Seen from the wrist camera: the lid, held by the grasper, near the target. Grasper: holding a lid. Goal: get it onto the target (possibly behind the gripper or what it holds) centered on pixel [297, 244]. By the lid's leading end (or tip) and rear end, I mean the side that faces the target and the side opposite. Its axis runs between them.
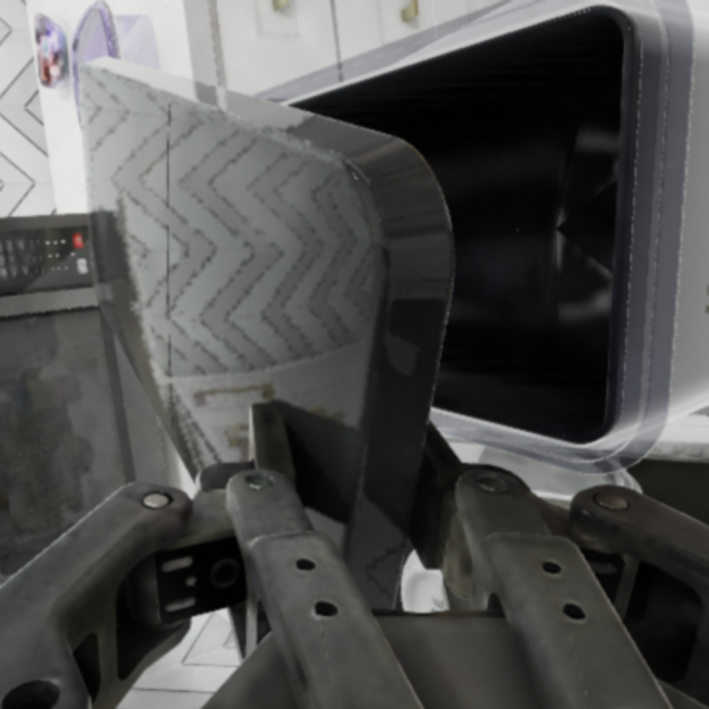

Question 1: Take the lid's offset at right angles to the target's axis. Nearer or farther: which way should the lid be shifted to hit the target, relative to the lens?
Farther

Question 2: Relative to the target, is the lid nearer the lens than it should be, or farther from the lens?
Nearer

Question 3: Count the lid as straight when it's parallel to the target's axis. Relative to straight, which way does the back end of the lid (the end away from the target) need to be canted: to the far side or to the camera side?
Camera side

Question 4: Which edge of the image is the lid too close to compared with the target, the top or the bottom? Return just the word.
bottom

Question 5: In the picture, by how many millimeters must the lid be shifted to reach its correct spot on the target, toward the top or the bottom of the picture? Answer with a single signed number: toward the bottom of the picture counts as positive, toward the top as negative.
-5.3 mm
